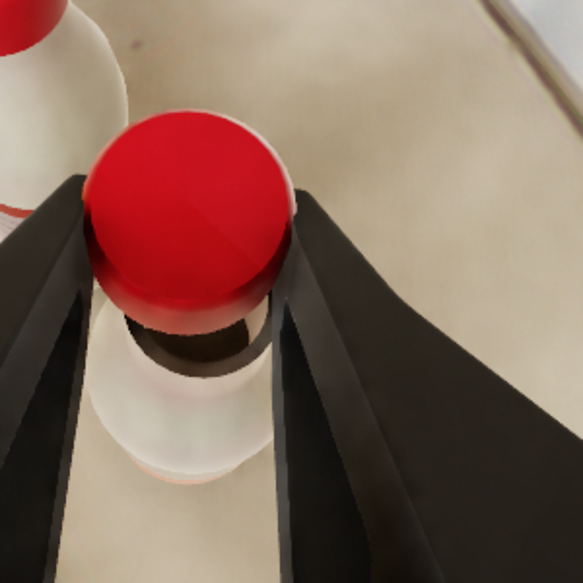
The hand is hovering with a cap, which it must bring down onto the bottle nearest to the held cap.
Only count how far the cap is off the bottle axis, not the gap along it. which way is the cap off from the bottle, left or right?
left

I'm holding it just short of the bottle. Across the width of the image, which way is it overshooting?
To the left.

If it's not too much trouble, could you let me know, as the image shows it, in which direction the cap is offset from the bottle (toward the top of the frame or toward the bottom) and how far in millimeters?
Toward the top of the frame, 6 mm

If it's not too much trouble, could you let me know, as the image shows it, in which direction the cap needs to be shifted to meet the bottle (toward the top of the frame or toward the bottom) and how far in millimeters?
Toward the bottom of the frame, 6 mm

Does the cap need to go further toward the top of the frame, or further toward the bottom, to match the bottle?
Further toward the bottom
